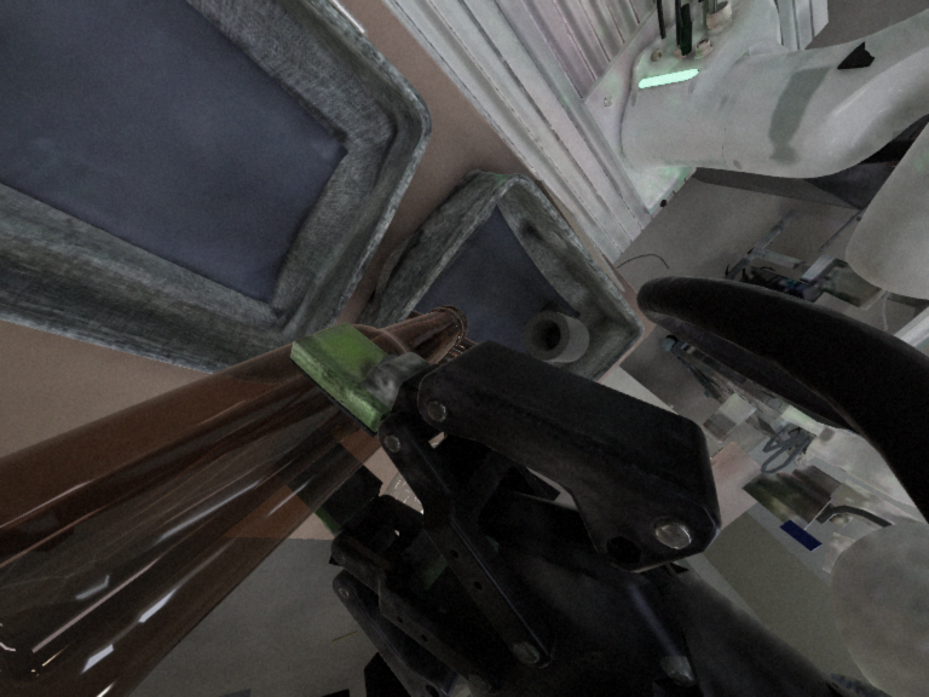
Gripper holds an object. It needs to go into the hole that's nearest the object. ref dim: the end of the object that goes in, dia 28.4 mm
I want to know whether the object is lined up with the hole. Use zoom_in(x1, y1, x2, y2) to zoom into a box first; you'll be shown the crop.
zoom_in(350, 190, 640, 480)
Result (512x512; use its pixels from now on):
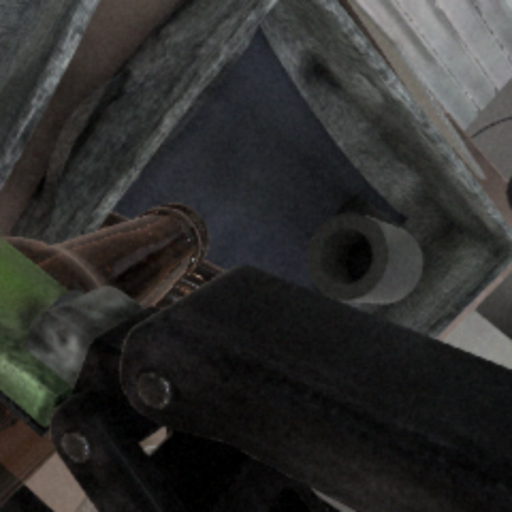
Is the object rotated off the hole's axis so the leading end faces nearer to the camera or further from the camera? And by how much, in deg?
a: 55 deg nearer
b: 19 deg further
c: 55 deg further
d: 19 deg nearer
b
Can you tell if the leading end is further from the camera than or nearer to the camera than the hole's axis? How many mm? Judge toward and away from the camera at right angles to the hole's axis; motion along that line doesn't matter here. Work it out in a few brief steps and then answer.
Leading end at [179, 235], hole at [345, 256]
Gap along the axis ≈ 156.9 mm
Pushed straight in, it lands at [357, 269]
Its miss has a component of 14.3 px nearer to the camera
Scale that way ≈ 1.6 px/mm
Offset = 14.3 / 1.6 = 8.9 mm
So: Nearer, 8.9 mm
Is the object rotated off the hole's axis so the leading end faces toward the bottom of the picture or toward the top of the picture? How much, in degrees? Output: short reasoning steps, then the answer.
Leading end at [179, 235]
30 mm back along its center line: [139, 261]
If it were straight, that would be at [119, 224]
The difference has a component of 32.1 px toward the bottom of the picture
At about 3.04 px/mm, that's 32.1 / 3.04 = 10.6 mm
Its rear end leans asin(10.6 / 30) = 21° that way, so its leading end points toward the top of the picture
So: Up, 21 deg
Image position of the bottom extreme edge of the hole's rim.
[339, 283]
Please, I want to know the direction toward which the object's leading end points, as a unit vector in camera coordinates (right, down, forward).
[0.40, -0.35, 0.85]
